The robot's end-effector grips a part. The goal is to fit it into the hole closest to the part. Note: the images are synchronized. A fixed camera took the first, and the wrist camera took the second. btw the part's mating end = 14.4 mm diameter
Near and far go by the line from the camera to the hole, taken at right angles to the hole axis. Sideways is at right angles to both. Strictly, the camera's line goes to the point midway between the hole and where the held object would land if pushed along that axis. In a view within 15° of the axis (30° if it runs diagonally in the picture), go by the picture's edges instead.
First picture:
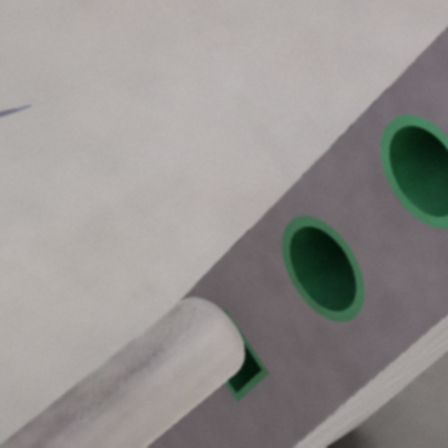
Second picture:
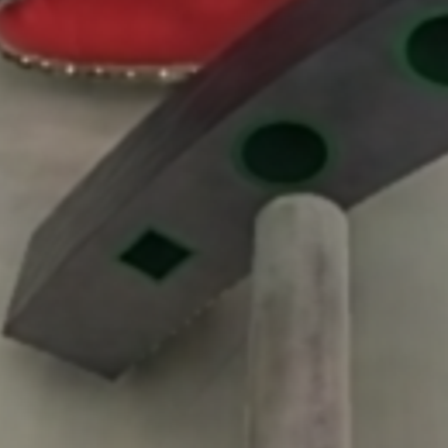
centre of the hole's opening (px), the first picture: (322, 269)
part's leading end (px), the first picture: (219, 328)
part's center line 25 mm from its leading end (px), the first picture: (106, 419)
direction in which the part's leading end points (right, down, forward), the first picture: [0.67, -0.53, 0.53]
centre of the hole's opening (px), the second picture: (284, 153)
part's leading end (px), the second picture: (301, 215)
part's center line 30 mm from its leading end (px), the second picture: (298, 351)
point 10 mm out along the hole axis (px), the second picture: (283, 179)
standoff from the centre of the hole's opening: 25.9 mm
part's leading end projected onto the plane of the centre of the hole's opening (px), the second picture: (301, 143)
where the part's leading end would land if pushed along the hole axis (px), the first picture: (334, 260)

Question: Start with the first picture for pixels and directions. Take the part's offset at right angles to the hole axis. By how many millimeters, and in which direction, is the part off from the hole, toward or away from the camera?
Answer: 4.0 mm toward the camera

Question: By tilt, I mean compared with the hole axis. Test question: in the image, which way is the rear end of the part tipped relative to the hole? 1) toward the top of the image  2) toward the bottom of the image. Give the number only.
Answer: 2

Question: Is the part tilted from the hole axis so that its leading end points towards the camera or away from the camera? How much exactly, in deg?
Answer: towards, 6°

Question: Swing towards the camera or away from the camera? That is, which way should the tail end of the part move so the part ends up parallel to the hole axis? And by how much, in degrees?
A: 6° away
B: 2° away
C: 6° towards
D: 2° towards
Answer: C

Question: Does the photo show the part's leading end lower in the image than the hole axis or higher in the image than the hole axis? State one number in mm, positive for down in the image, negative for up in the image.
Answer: -0.2

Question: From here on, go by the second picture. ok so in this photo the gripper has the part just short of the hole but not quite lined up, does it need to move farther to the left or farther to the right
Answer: farther to the left

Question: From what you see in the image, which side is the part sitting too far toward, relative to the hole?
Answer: The right
